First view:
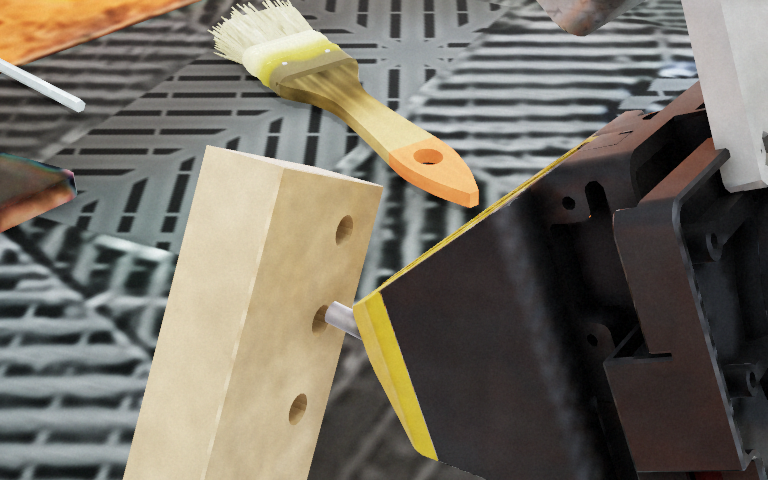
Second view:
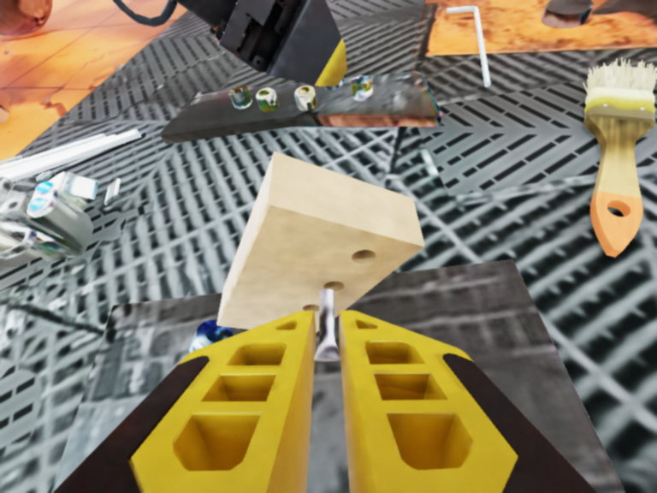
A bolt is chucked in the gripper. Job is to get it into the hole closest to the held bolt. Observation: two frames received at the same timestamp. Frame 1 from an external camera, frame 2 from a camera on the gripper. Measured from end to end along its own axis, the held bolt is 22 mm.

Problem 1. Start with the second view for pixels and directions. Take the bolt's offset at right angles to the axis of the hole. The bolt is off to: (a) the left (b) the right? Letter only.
a

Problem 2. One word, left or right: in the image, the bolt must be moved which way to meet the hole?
right

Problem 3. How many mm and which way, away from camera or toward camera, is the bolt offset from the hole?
5.2 mm toward the camera.

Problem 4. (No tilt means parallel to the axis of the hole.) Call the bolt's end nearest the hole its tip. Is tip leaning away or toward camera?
toward
